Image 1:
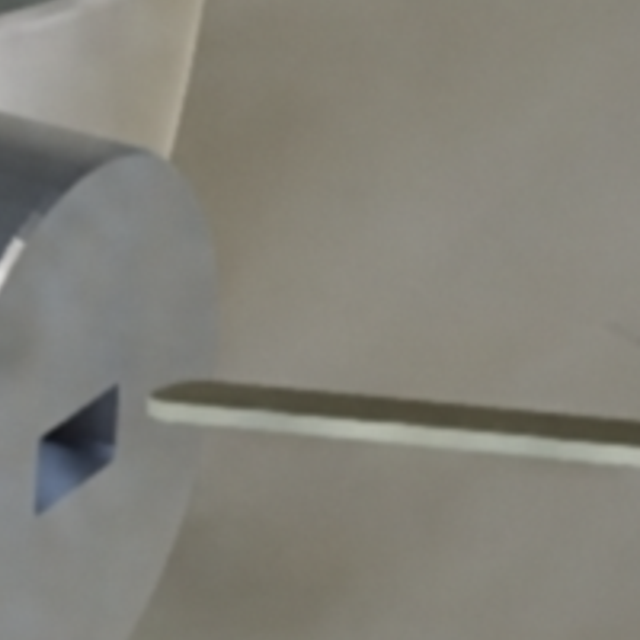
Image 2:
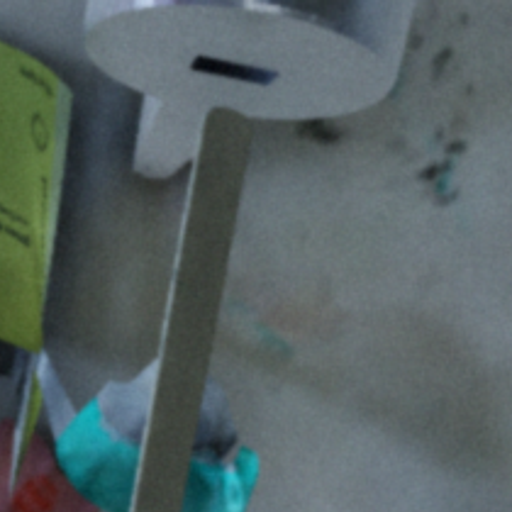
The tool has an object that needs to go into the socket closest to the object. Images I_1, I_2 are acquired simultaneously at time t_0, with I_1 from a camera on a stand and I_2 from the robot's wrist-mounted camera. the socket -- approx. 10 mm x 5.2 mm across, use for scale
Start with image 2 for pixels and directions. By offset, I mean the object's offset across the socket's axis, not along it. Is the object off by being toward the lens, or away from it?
Toward the lens, 5.1 mm.
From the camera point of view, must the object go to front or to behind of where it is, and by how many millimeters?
To behind, 5.1 mm
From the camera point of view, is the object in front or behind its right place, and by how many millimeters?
In front, 5.1 mm
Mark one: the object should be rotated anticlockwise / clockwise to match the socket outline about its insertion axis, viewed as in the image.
anticlockwise
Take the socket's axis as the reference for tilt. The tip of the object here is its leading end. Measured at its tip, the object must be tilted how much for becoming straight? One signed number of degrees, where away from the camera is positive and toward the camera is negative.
-10.4°
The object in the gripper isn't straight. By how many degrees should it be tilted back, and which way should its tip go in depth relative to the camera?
10.4°, tip toward the camera
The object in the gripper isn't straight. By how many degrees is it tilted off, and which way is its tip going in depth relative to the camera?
10.4°, tip away from the camera
